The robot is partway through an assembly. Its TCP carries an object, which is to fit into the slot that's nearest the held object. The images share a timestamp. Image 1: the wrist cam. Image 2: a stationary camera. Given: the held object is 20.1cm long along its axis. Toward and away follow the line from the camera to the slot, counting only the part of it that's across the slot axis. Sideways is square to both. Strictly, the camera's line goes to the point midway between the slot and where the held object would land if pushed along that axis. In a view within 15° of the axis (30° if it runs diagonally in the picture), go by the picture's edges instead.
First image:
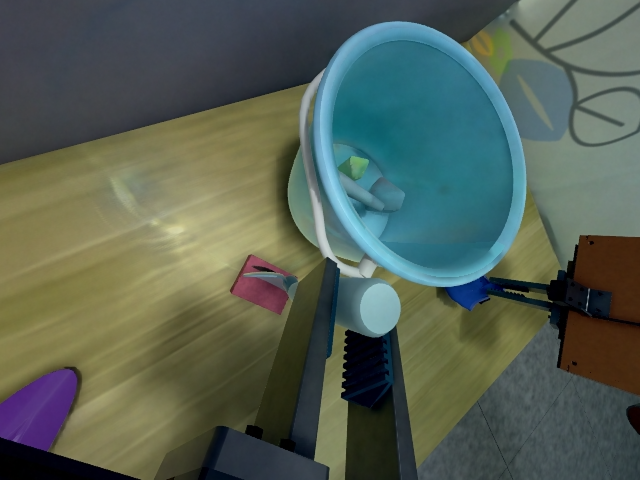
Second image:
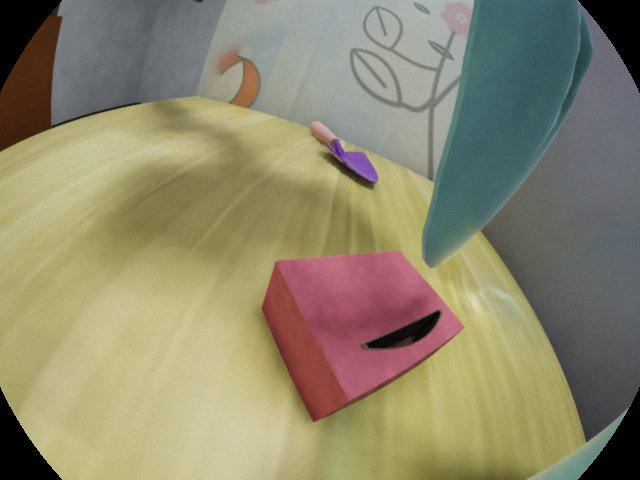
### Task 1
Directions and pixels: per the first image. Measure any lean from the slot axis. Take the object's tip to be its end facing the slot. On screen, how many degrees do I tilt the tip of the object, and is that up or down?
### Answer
4°, up

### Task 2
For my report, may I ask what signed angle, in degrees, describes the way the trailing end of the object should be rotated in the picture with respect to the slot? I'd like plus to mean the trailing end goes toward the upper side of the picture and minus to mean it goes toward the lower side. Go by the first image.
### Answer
-4°

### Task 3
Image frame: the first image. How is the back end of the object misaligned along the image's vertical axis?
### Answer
Tilted up

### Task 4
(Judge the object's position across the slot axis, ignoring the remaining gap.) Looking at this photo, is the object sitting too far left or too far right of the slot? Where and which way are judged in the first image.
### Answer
It's sitting too far left.

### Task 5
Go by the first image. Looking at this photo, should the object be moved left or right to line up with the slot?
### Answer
It should be moved right.

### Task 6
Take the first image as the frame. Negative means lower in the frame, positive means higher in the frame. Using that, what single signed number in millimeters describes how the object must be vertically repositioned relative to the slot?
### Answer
+8.7 mm
